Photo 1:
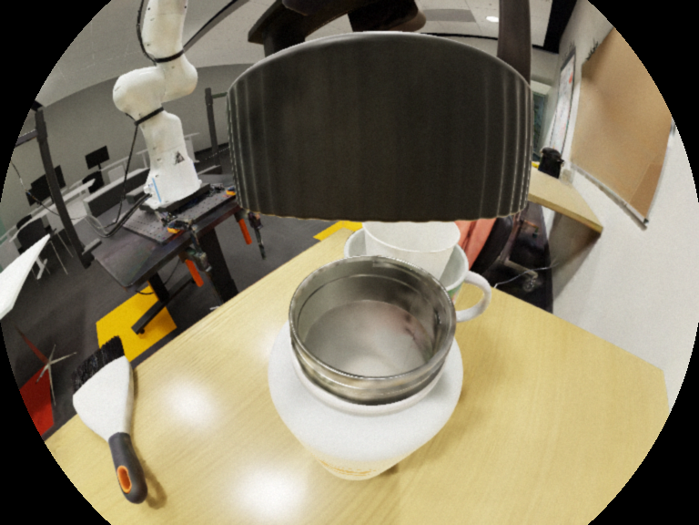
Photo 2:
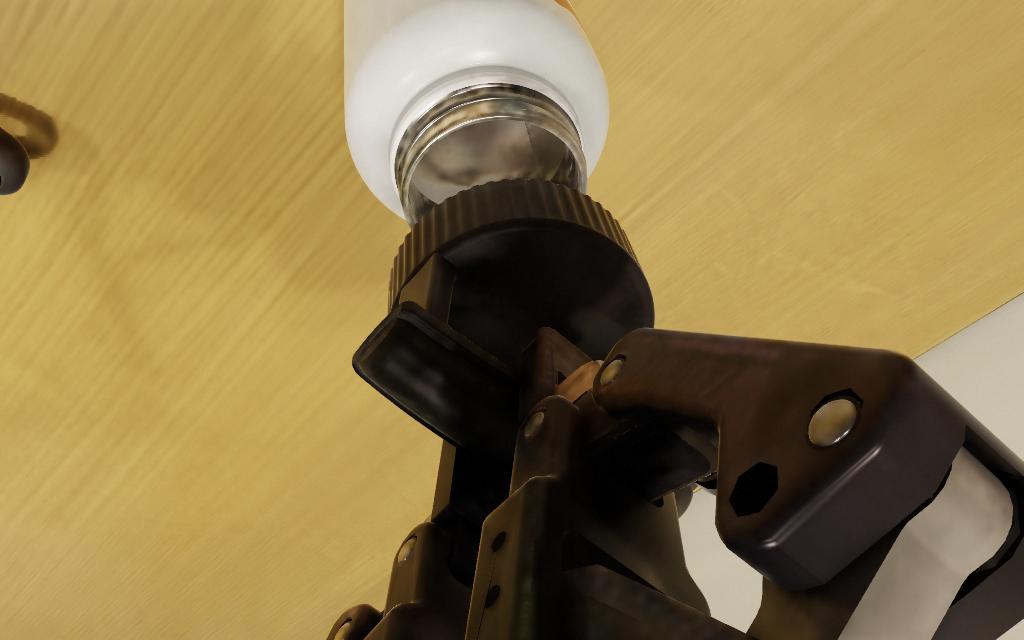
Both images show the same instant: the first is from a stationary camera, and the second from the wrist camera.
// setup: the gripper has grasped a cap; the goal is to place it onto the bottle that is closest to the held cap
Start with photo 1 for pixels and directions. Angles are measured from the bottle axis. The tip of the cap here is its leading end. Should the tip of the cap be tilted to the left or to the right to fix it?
The tip should be tilted to the left.

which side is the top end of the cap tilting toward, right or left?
left

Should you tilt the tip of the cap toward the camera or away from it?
away

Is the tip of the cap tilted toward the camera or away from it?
toward

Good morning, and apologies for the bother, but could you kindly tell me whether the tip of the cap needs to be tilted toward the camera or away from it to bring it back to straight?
Away
